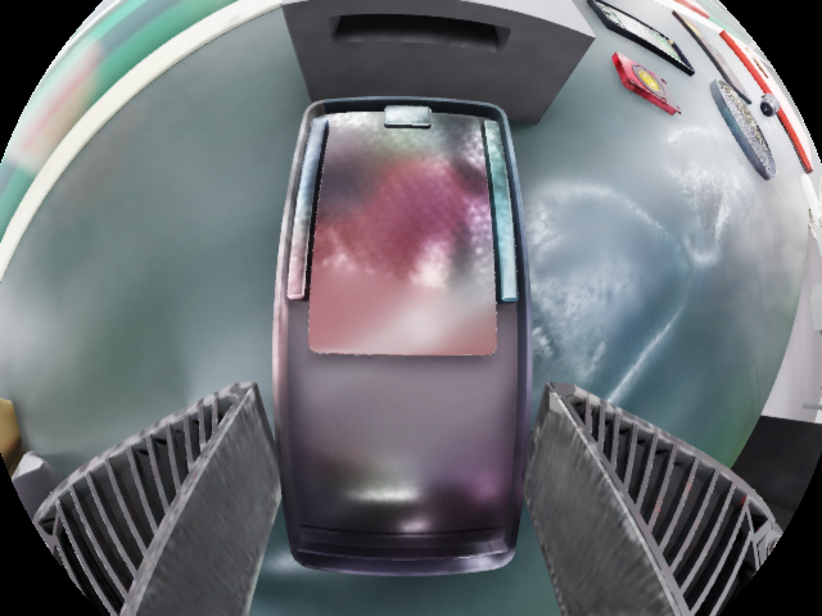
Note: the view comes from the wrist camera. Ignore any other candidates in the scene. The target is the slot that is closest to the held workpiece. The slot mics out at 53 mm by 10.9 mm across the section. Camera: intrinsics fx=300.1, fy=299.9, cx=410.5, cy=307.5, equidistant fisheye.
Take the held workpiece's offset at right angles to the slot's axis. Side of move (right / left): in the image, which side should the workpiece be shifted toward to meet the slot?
Right
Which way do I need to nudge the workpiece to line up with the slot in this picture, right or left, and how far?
Right, 3.3 mm
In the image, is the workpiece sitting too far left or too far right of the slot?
Left
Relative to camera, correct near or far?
Near
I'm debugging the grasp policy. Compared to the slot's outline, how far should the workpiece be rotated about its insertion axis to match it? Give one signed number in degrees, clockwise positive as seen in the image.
1.6°
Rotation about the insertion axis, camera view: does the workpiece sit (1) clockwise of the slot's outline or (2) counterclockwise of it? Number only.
2
